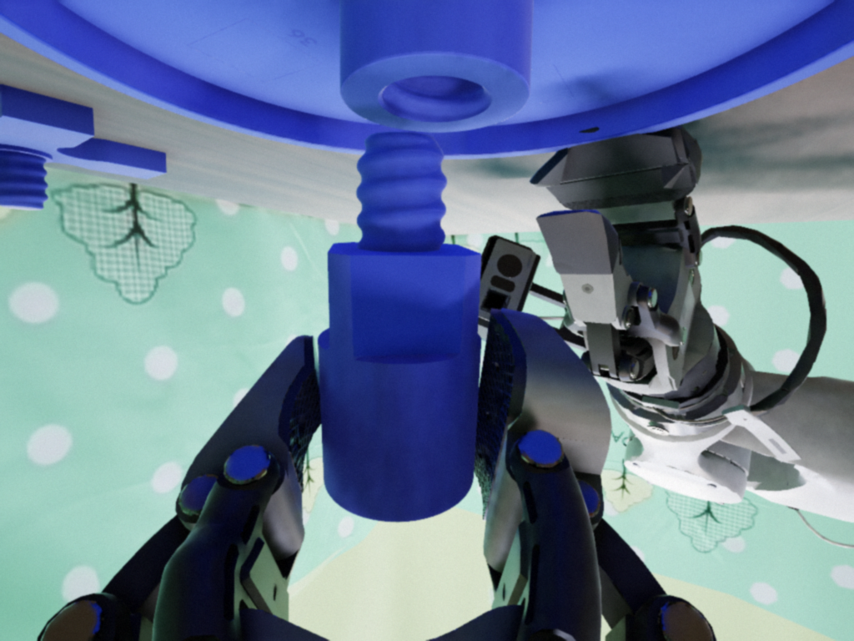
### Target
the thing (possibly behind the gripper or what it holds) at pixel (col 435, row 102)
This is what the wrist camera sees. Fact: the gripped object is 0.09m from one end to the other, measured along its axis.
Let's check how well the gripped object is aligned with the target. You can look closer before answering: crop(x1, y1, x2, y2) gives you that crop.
crop(120, 0, 640, 520)
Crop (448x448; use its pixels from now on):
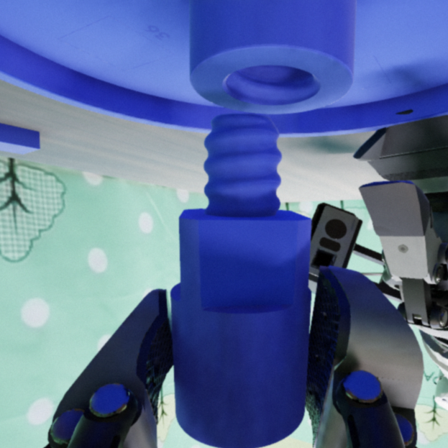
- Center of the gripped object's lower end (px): (243, 118)
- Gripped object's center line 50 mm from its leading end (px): (241, 291)
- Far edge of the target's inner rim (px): (270, 105)
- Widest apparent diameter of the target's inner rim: 95 px
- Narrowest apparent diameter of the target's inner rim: 39 px
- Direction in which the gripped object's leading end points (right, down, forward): [0.02, -0.97, -0.25]
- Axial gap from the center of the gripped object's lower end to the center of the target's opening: 7.7 mm
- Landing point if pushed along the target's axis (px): (243, 89)
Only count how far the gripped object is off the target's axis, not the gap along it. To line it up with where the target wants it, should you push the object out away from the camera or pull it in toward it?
Pull in
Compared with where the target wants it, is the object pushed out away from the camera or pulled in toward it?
Pushed out
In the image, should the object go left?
No
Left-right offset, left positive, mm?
7.9 mm
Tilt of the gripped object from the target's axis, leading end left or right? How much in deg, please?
Right, 0.2°
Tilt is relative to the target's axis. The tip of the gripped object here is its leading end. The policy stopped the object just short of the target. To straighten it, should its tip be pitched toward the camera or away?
Its tip should be pitched away from the camera.
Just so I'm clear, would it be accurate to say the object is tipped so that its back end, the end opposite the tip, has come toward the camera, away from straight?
No
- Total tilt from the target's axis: 9.0°
